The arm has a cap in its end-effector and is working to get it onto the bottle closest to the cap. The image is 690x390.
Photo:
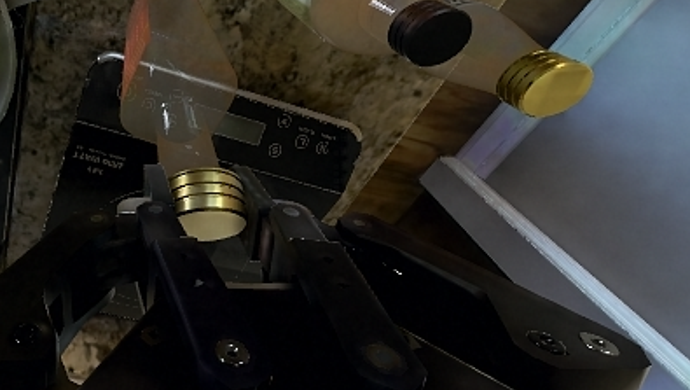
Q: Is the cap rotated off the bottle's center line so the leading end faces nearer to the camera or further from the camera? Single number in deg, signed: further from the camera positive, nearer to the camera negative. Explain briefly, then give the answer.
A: Leading end at (200, 186)
10 mm back along its center line: (203, 210)
If it were straight, that would be at (204, 204)
The difference has a component of 7.1 px further from the camera
At about 1.96 px/mm, that's 7.1 / 1.96 = 3.6 mm
Its rear end leans asin(3.6 / 10) = 21° that way, so its leading end points nearer to the camera
Final answer: -21
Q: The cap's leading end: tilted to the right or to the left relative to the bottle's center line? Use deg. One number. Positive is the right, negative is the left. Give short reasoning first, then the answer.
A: Leading end at (200, 186)
10 mm back along its center line: (203, 210)
If it were straight, that would be at (204, 204)
The difference has a component of 1.8 px to the left
At about 2.71 px/mm, that's 1.8 / 2.71 = 0.7 mm
Its rear end leans asin(0.7 / 10) = 4° that way, so its leading end points to the right
Final answer: +4
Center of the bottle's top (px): (190, 178)
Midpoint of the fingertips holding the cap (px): (193, 186)
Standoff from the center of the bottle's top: 5.7 mm
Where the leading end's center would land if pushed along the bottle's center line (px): (199, 177)
